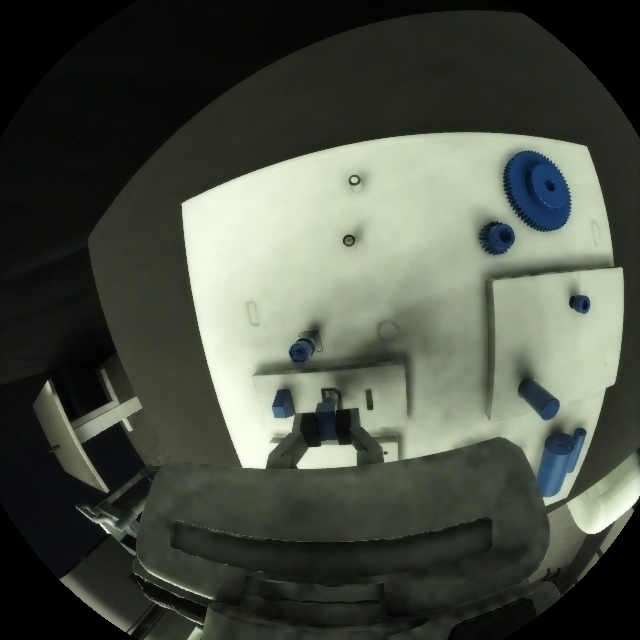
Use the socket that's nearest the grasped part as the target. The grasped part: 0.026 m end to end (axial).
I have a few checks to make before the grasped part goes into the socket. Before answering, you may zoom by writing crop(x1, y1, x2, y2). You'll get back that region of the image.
crop(270, 350, 370, 450)
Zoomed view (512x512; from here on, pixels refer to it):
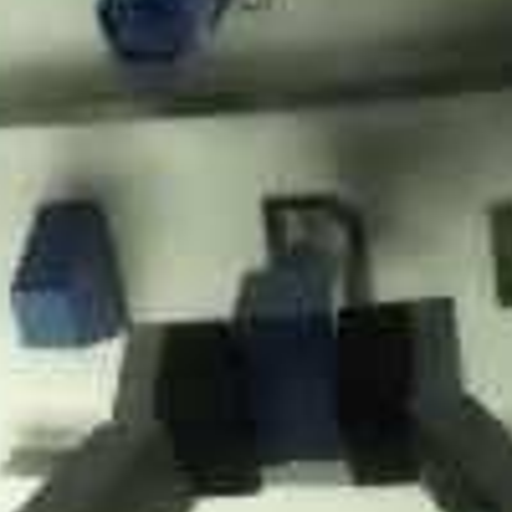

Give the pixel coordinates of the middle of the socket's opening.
(320, 264)

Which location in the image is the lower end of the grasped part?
(310, 299)

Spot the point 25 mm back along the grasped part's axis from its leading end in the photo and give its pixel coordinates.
(293, 392)

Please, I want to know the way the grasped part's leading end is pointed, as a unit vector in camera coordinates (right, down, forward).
[0.12, -0.13, 0.99]

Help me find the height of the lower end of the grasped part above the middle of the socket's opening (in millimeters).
10.6 mm

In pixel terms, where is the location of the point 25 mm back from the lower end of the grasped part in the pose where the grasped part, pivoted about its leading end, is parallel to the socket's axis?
(268, 398)

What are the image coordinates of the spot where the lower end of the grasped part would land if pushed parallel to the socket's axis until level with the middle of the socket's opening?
(324, 263)

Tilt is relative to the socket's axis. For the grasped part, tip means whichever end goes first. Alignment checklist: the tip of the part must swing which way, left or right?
right

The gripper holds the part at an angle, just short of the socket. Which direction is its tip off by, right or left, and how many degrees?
Left, 6 degrees

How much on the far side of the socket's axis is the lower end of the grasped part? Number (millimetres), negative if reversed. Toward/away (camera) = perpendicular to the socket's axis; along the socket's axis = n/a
-0.3

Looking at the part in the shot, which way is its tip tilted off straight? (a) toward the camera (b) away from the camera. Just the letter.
b

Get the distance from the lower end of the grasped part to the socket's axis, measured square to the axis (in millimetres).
0.6 mm
